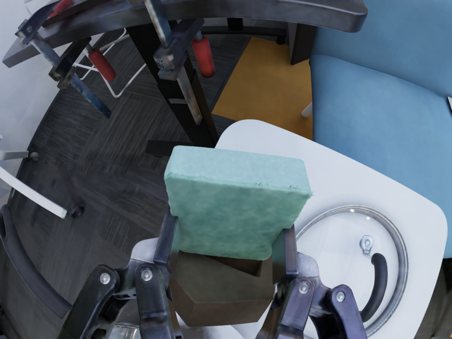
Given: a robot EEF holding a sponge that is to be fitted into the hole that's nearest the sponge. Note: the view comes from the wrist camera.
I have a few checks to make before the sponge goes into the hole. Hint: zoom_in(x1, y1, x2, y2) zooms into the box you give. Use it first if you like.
zoom_in(120, 119, 340, 339)
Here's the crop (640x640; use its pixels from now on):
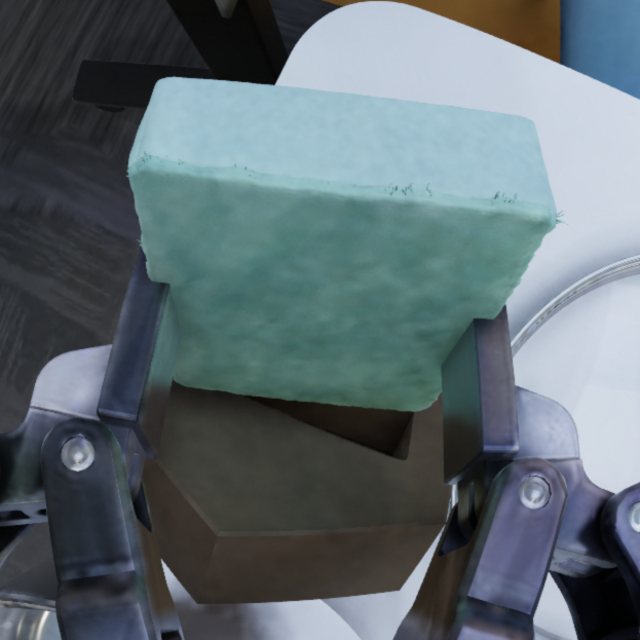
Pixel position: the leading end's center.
[303, 372]
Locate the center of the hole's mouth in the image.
[296, 392]
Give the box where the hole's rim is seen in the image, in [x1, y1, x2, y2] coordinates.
[174, 332, 413, 457]
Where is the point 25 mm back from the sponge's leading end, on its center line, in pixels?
[313, 327]
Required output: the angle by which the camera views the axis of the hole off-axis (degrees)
50°
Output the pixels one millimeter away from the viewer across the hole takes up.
2.4
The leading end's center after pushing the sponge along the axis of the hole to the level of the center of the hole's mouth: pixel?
[292, 403]
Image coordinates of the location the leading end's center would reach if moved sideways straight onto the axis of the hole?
[306, 361]
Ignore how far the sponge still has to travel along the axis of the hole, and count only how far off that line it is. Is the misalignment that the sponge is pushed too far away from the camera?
No
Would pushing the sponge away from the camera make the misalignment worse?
No
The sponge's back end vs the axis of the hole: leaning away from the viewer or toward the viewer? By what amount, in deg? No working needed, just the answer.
Toward, 29°
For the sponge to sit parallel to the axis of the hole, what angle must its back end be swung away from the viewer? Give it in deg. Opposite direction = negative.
29
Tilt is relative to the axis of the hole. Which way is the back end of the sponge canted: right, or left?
It's canted left.
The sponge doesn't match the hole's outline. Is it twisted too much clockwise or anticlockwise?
anticlockwise
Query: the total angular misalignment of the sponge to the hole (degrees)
29°
